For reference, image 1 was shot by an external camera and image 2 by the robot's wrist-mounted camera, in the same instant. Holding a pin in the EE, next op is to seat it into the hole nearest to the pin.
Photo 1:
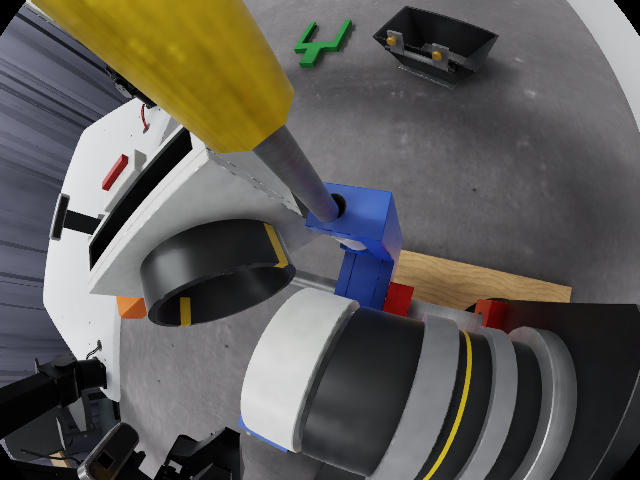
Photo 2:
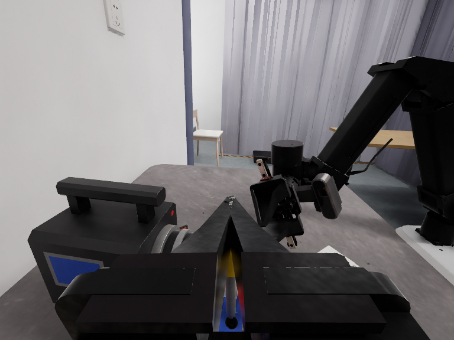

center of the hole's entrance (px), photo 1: [332, 206]
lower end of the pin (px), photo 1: [331, 216]
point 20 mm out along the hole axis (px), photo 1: [309, 182]
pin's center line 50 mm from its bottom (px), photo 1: [251, 116]
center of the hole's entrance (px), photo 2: [231, 322]
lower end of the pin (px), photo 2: [230, 316]
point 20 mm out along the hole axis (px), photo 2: [232, 304]
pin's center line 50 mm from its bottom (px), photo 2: [230, 268]
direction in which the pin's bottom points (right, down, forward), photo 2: [0.02, 0.91, 0.41]
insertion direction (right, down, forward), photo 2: [-0.04, 0.93, 0.37]
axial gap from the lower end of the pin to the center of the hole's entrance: 1.2 mm
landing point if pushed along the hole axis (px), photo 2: [230, 317]
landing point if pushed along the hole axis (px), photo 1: [332, 217]
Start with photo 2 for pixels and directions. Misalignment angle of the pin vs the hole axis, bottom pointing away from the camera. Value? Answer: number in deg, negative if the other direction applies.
2
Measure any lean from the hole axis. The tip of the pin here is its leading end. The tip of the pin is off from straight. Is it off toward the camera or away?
away
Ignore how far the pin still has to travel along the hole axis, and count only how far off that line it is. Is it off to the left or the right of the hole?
left
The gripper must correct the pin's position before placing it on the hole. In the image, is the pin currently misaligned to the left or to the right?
To the left
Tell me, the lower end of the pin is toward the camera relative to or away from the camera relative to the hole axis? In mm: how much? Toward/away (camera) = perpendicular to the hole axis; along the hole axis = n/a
away, 3.6 mm
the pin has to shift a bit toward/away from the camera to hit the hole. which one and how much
toward, 3.6 mm
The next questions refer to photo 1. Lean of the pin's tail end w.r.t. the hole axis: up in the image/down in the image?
up
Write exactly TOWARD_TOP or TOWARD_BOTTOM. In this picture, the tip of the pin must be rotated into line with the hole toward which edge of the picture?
TOWARD_TOP
